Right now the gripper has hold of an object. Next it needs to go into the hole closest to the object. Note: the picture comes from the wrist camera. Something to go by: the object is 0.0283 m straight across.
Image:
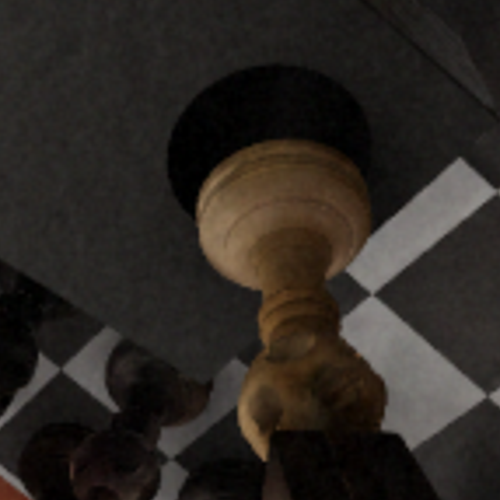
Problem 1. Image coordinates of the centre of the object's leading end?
(281,202)
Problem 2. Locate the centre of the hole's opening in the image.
(269,158)
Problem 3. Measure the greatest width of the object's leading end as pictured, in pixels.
170 px
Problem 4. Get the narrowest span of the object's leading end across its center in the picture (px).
125 px
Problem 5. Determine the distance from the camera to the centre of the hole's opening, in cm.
20.7 cm
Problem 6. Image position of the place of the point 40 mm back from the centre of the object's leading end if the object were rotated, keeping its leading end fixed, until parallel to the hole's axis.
(314,356)
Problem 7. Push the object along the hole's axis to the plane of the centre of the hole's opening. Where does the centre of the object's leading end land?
(279,193)
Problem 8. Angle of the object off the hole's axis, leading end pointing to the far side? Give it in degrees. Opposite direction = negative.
-9
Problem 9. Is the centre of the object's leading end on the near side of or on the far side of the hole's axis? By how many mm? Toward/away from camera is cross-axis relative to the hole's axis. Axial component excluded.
Far side, 7 mm
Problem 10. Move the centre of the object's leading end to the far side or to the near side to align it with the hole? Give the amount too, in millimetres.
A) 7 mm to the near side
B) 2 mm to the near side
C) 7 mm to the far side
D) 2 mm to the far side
A
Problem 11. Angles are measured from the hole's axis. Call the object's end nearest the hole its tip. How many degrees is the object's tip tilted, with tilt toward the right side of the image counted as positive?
3°
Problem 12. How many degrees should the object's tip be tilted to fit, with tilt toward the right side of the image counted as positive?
-3°
